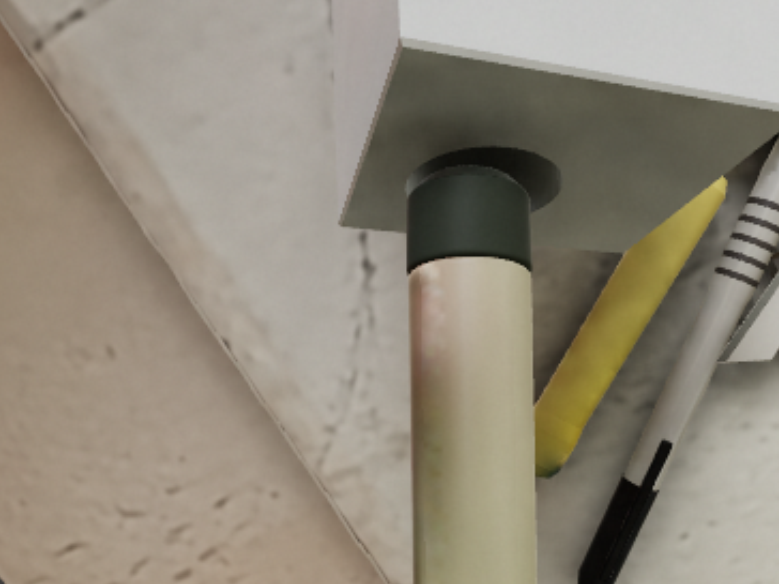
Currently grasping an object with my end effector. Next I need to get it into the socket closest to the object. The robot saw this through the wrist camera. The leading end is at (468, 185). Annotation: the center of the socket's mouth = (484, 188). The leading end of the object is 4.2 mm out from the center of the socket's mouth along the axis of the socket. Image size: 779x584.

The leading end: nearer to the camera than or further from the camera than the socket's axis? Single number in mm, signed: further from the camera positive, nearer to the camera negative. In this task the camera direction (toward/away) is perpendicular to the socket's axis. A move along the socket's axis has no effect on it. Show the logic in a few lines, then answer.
Leading end at (468, 185), socket at (484, 188)
Gap along the axis ≈ 4.2 mm
Pushed straight in, it lands at (466, 152)
Its miss has a component of 37.1 px nearer to the camera
Scale that way ≈ 3.94 px/mm
Offset = 37.1 / 3.94 = 9.4 mm
Answer: -9.4

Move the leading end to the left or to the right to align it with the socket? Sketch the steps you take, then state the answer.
Leading end at (468, 185), socket at (484, 188)
Gap along the axis ≈ 4.2 mm
Pushed straight in, it lands at (466, 152)
Its miss has a component of 15.9 px to the left
Scale that way ≈ 7.84 px/mm
Offset = 15.9 / 7.84 = 2.0 mm
Answer: Right

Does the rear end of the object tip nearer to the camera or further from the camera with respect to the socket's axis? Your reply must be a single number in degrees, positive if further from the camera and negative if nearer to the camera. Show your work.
Leading end at (468, 185)
30 mm back along its center line: (472, 432)
If it were straight, that would be at (478, 430)
The difference has a component of 2.4 px further from the camera
At about 1.35 px/mm, that's 2.4 / 1.35 = 1.8 mm
Its rear end leans asin(1.8 / 30) = 3° that way, so its leading end points nearer to the camera
Answer: 3

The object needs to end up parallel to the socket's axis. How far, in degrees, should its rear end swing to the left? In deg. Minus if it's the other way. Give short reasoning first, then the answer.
Leading end at (468, 185)
30 mm back along its center line: (472, 432)
If it were straight, that would be at (478, 430)
The difference has a component of 6.5 px to the left
At about 8.4 px/mm, that's 6.5 / 8.4 = 0.8 mm
Its rear end leans asin(0.8 / 30) = 2° that way, so its leading end points to the right
Answer: -2
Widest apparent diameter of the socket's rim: 157 px
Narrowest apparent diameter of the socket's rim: 75 px
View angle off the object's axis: 67 degrees
